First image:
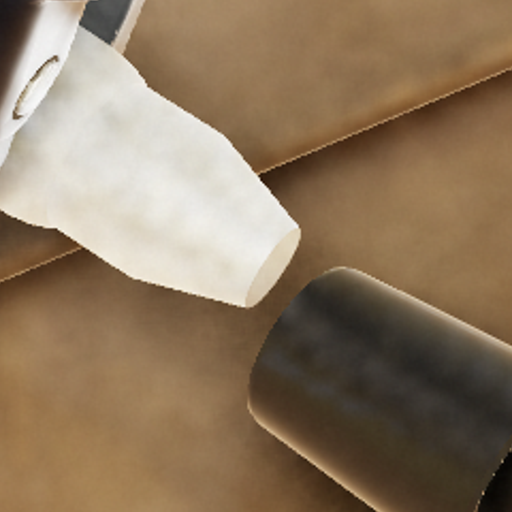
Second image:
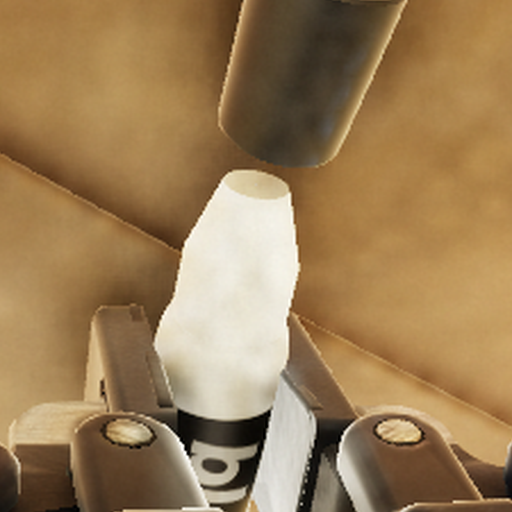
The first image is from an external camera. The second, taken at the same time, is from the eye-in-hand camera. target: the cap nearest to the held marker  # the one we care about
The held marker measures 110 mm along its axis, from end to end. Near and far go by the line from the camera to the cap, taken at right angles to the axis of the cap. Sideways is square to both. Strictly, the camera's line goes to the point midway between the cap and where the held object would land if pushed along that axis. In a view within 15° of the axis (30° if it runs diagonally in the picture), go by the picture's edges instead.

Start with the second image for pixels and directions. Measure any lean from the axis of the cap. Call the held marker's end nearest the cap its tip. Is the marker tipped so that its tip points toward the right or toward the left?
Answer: Its tip points toward the left.
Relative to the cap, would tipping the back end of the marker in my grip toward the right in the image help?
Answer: No
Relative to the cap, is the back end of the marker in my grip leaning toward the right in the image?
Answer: Yes
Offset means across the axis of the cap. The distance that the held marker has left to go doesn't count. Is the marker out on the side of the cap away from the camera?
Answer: No
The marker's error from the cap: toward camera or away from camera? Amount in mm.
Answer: Toward camera, 5 mm.
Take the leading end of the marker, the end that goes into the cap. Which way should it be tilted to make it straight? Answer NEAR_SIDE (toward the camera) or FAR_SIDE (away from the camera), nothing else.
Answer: NEAR_SIDE
